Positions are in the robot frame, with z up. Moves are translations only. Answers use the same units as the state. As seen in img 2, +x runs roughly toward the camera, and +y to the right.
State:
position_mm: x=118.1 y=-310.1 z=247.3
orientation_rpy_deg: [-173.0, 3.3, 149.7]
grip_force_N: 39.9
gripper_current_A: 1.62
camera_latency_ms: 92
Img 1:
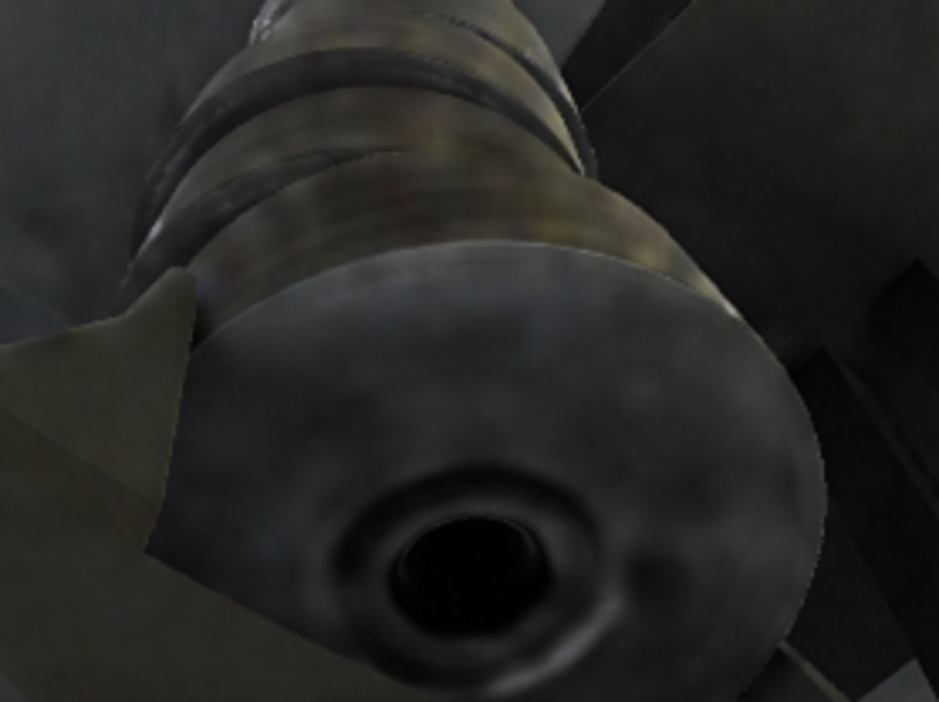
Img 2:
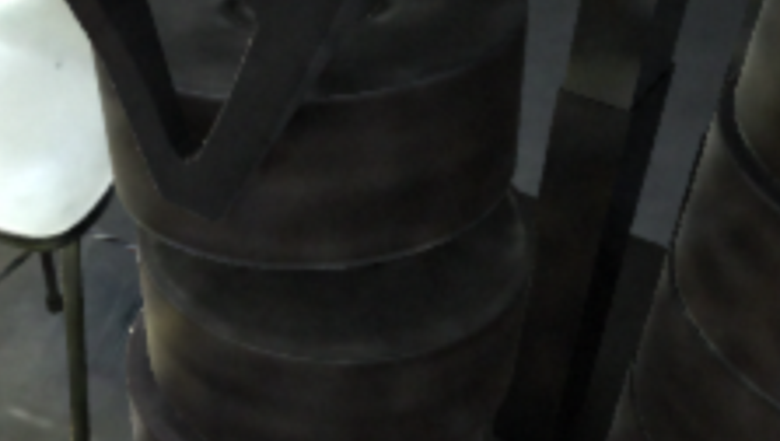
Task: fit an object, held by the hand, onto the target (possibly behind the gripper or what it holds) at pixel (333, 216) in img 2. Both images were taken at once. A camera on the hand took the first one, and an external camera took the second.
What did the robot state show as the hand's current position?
x=118.1 y=-310.1 z=247.3
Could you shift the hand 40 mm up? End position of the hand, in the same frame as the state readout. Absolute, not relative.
x=118.1 y=-310.1 z=287.3
